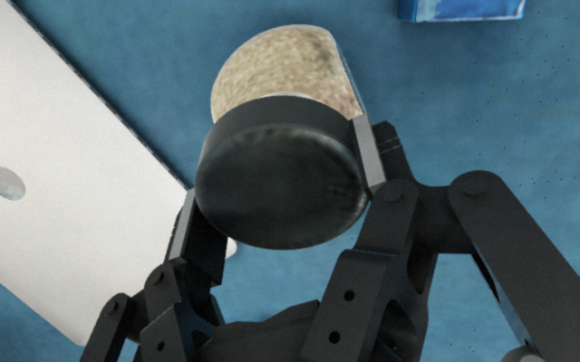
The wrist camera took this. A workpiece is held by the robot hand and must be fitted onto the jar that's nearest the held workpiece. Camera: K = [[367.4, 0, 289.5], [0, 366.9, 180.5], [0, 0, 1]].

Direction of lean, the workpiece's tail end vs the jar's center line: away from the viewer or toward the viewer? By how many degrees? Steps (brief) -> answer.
Leading end at (283, 165)
10 mm back along its center line: (283, 182)
If it were straight, that would be at (279, 176)
The difference has a component of 5.9 px away from the viewer
At about 2.31 px/mm, that's 5.9 / 2.31 = 2.6 mm
Its tail end leans asin(2.6 / 10) = 15° that way, so its leading end points toward the viewer
So: 15° away
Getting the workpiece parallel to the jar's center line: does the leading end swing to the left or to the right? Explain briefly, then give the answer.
Leading end at (283, 165)
10 mm back along its center line: (283, 182)
If it were straight, that would be at (279, 176)
The difference has a component of 5.5 px to the right
At about 2.59 px/mm, that's 5.5 / 2.59 = 2.1 mm
Its tail end leans asin(2.1 / 10) = 12° that way, so its leading end points to the left
So: Right
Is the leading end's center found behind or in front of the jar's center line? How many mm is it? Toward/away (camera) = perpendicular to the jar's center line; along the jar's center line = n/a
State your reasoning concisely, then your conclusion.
Leading end at (283, 165), jar at (287, 153)
Gap along the axis ≈ 13.5 mm
Pushed straight on, it lands at (287, 153)
Its miss has a component of 0.7 px away from the viewer
Scale that way ≈ 2.1 px/mm
Offset = 0.7 / 2.1 = 0.3 mm
So: 0.3 mm behind
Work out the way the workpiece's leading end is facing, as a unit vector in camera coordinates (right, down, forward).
[-0.01, -0.69, 0.72]
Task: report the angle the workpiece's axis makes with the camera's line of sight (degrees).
41
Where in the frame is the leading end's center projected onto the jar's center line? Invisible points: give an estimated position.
(283, 165)
